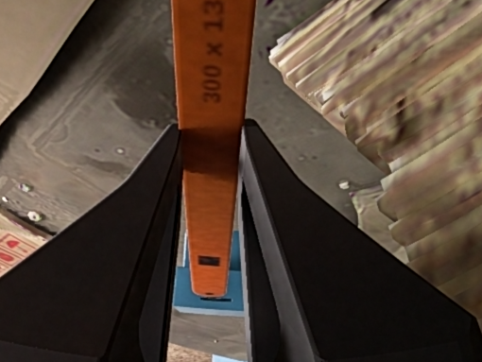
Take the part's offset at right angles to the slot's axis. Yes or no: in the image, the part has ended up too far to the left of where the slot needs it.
Yes

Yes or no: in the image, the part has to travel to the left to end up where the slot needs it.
No

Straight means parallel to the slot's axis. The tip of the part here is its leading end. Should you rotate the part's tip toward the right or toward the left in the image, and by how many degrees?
Toward the right, 3°

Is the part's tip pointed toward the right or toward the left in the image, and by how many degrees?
Toward the left, 3°

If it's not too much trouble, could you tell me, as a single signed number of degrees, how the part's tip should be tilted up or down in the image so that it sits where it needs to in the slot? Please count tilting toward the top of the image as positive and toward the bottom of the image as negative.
+9°

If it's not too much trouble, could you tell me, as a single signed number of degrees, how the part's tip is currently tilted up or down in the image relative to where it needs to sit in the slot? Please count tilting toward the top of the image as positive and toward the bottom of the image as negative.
-9°

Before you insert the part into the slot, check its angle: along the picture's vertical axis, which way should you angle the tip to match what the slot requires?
Up
